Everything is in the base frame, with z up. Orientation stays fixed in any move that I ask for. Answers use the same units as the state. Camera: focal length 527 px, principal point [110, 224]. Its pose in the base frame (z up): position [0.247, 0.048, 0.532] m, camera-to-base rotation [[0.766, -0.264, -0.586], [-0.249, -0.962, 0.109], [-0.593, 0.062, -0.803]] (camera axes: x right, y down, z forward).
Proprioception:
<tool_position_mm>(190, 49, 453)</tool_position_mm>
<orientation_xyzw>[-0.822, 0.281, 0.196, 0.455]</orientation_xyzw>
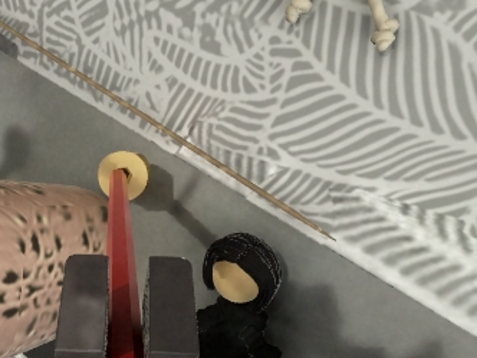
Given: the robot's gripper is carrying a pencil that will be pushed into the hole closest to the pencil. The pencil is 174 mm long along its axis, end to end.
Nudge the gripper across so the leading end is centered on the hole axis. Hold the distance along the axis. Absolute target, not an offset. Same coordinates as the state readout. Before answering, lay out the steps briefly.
Now at (190, 49, 453)
Move by (2, -1, -1)
x: 190 + 2 = 192
y: 49 - 1 = 48
z: 453 - 1 = 452
Answer: (192, 48, 452)

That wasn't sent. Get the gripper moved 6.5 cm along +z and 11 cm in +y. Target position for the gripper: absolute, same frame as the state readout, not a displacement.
(190, 159, 518)
